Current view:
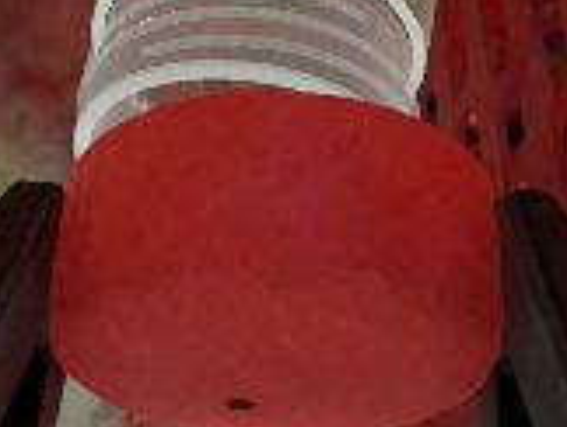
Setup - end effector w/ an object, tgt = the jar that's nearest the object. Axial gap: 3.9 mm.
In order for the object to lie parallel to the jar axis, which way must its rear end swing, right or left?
Left
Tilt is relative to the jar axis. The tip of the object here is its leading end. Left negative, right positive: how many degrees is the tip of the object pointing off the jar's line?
-3°
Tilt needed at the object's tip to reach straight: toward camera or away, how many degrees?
Toward, 2°
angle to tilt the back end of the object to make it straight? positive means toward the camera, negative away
-2°
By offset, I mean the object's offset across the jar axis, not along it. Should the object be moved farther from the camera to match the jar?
No
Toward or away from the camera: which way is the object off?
Away from the camera
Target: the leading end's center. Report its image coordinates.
x=279, y=221
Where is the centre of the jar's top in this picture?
x=240, y=175
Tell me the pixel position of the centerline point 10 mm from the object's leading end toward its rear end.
x=275, y=308
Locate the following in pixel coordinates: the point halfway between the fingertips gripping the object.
x=279, y=229
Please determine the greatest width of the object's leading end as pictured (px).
431 px
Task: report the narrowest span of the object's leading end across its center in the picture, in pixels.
226 px
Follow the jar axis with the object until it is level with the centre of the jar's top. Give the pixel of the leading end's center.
x=283, y=189
